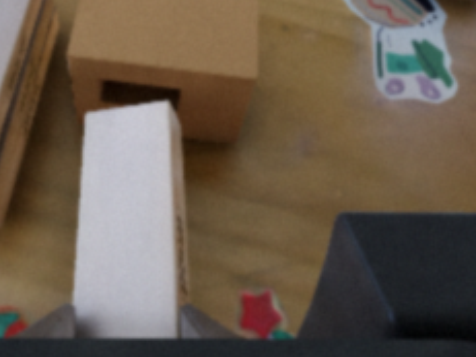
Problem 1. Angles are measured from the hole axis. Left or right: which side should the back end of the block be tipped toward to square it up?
Left

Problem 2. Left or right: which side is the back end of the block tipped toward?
Right

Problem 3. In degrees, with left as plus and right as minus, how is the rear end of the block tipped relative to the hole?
-7°

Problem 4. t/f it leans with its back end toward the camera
true

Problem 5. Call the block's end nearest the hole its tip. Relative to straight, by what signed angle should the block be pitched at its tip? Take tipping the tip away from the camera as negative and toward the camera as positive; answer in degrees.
+6°

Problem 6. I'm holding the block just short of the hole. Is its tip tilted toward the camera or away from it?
Away from the camera.

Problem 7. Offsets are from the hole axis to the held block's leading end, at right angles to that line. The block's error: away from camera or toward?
Toward the camera.

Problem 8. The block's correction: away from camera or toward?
Away from the camera.

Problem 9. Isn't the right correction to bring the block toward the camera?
No

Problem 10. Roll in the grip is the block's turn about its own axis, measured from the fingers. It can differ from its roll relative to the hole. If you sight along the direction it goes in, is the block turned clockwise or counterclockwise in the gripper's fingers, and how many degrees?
Counterclockwise, 17 degrees

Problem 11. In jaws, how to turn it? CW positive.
+17°

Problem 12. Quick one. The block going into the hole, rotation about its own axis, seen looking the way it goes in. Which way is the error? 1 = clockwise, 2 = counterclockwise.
2

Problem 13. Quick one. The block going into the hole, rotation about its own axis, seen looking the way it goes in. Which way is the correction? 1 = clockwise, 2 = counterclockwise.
1
